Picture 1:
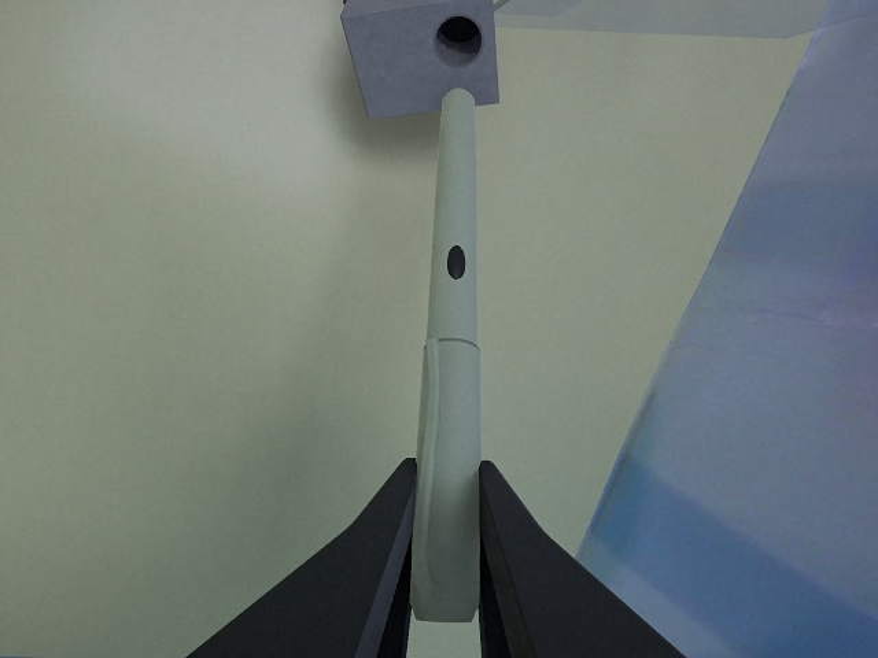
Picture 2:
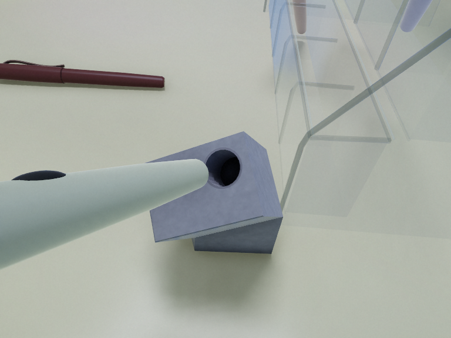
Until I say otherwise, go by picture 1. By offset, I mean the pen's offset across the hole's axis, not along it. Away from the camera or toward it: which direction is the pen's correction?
Toward the camera.
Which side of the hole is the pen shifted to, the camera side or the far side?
The far side, 5.7 mm.
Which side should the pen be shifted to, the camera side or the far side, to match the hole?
The camera side, 5.7 mm.
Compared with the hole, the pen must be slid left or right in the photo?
Left
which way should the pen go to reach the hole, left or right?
left
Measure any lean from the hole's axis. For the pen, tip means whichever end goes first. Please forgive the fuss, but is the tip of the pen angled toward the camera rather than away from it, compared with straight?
Yes
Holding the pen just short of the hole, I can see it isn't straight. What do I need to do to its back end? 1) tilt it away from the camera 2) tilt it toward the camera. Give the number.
2
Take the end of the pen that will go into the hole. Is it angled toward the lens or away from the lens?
Toward the lens
